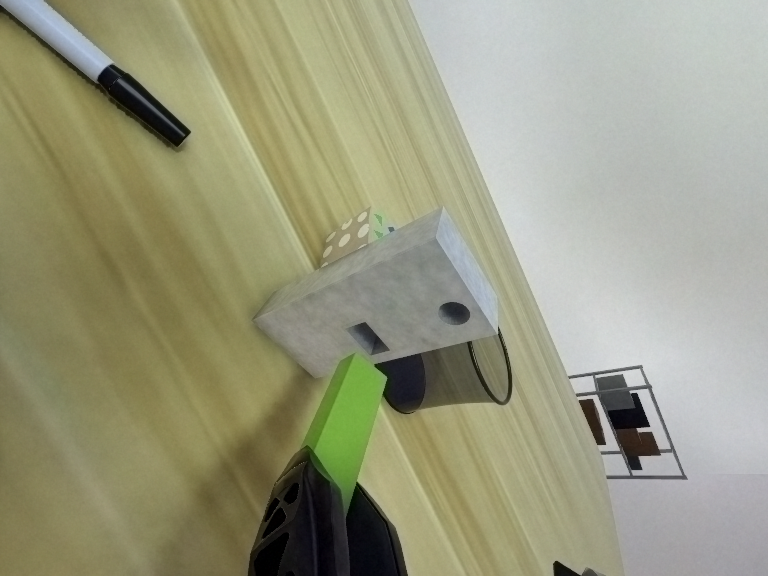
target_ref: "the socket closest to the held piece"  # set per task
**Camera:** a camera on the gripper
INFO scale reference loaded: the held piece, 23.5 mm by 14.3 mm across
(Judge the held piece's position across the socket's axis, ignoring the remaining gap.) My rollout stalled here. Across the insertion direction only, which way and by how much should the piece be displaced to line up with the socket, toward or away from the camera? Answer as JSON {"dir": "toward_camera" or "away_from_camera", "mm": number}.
{"dir": "toward_camera", "mm": 3}
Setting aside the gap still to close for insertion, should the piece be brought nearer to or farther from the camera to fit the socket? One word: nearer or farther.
nearer
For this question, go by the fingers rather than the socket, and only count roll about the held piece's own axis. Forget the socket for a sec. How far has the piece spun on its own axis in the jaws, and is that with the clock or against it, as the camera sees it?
12 degrees against the clock
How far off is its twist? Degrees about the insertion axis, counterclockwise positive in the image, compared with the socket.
+11
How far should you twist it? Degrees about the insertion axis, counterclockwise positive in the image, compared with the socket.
-11
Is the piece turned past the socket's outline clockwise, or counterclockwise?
counterclockwise
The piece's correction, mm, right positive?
-3 mm
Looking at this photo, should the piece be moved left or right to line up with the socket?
It should be moved left.
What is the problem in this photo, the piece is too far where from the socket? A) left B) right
B
